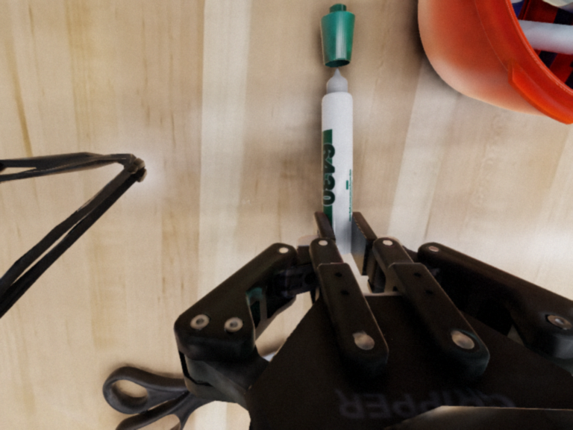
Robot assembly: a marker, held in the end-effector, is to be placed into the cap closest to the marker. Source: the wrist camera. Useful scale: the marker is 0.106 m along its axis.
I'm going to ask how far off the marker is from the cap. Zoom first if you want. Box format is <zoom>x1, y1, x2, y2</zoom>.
<zoom>250, 20, 380, 150</zoom>
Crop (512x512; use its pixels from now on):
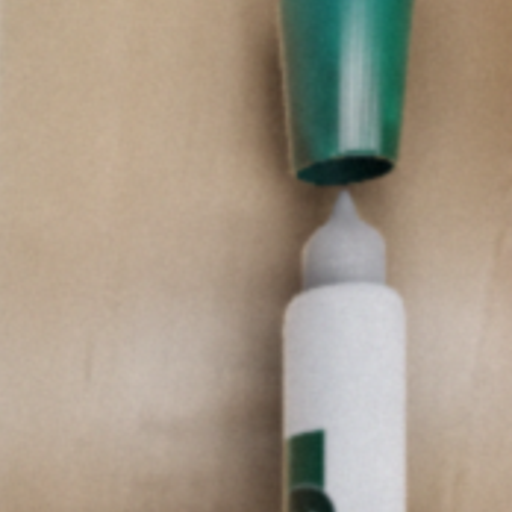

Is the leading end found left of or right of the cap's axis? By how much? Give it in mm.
0.1 mm left

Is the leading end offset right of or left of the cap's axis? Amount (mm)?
0.1 mm left

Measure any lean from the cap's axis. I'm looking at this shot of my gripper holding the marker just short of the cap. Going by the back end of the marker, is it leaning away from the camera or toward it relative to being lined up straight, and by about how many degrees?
Toward the camera, 8°

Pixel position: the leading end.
(343, 192)

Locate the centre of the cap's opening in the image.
(344, 171)

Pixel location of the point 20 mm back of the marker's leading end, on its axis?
(343, 336)

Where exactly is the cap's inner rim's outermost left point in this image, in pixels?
(295, 175)

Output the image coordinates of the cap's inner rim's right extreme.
(394, 166)

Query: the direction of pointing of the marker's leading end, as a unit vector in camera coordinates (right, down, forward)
[-0.02, -0.99, -0.11]

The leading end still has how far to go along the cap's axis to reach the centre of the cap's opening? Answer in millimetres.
3.2 mm

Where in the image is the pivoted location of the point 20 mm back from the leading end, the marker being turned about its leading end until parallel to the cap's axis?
(342, 340)
